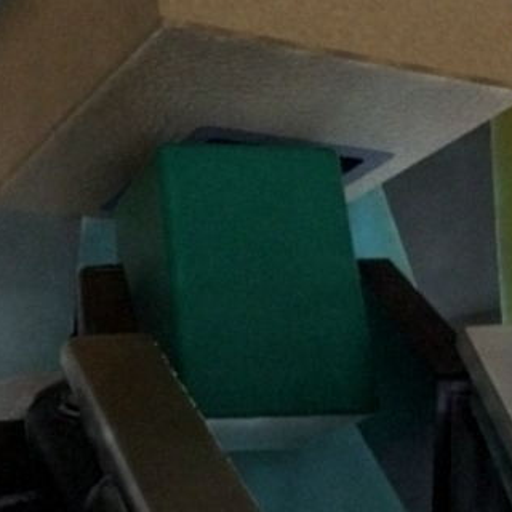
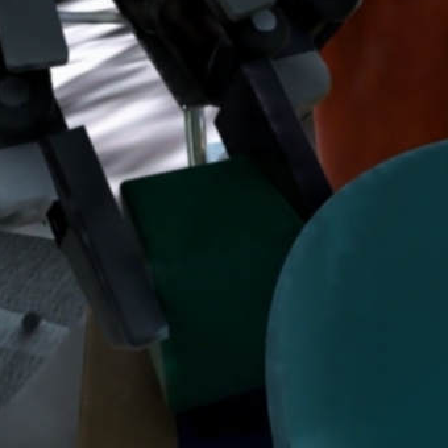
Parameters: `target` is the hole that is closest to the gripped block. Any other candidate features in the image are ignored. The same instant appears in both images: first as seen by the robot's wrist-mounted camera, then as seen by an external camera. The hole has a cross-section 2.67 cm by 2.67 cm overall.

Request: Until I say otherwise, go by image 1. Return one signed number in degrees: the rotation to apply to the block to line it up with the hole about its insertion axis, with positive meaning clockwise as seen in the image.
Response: 12
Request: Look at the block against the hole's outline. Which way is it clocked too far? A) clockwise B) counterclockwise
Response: B
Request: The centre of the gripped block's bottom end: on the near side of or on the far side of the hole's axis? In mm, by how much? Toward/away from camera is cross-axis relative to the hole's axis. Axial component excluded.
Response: 8.8 mm to the near side
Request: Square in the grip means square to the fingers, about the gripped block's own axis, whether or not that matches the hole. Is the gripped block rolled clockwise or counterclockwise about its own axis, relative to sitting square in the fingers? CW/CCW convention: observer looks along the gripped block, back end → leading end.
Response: Clockwise
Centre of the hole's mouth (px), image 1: (242, 182)
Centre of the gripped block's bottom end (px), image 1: (220, 178)
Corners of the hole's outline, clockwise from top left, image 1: (124, 204), (210, 136), (368, 159), (269, 221)
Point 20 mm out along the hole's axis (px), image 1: (258, 312)
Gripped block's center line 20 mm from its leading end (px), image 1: (236, 315)
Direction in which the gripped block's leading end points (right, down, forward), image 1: [-0.07, -0.90, 0.42]
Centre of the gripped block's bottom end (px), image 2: (214, 345)
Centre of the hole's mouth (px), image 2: (255, 370)
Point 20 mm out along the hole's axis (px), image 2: (254, 297)
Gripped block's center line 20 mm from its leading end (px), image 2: (210, 272)
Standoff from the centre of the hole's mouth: 2.3 mm
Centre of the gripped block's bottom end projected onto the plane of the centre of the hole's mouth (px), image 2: (214, 353)
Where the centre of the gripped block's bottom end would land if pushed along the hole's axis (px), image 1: (218, 163)
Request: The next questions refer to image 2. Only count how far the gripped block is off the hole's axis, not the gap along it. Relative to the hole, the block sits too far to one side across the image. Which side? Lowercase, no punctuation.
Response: left
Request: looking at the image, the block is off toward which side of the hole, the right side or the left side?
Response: the left side
